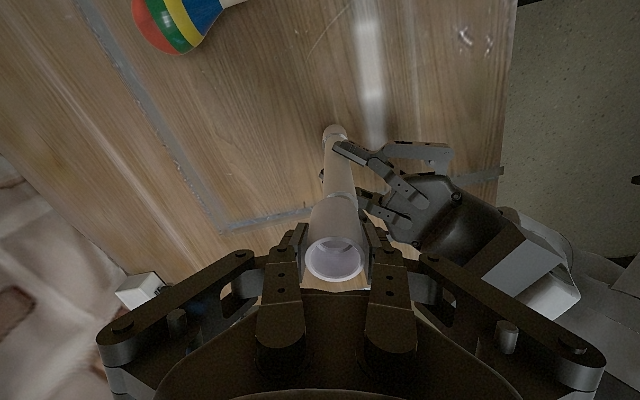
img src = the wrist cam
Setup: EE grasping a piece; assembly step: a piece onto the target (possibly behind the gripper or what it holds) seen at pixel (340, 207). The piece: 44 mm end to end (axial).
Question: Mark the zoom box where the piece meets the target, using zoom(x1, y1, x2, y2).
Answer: zoom(290, 170, 400, 280)
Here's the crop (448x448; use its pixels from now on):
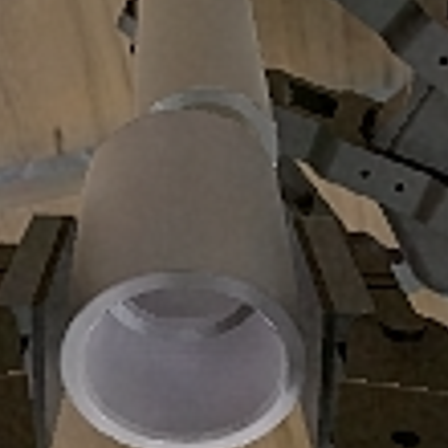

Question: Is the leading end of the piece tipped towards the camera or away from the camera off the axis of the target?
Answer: away

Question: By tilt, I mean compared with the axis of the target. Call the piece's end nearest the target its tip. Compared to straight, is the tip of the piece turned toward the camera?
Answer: No

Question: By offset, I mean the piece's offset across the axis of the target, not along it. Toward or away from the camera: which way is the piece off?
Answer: Away from the camera

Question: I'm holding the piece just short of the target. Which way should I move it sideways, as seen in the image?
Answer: Right.
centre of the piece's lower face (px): [180, 192]
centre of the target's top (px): [204, 152]
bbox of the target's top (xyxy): [131, 89, 277, 211]
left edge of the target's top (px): [130, 156]
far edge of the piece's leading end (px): [185, 269]
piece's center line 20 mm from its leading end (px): [181, 262]
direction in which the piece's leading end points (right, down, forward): [0.05, -0.49, 0.87]
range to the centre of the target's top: 17.9 cm
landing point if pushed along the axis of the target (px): [179, 160]
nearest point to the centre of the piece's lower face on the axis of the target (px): [206, 184]
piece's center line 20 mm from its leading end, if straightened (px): [183, 265]
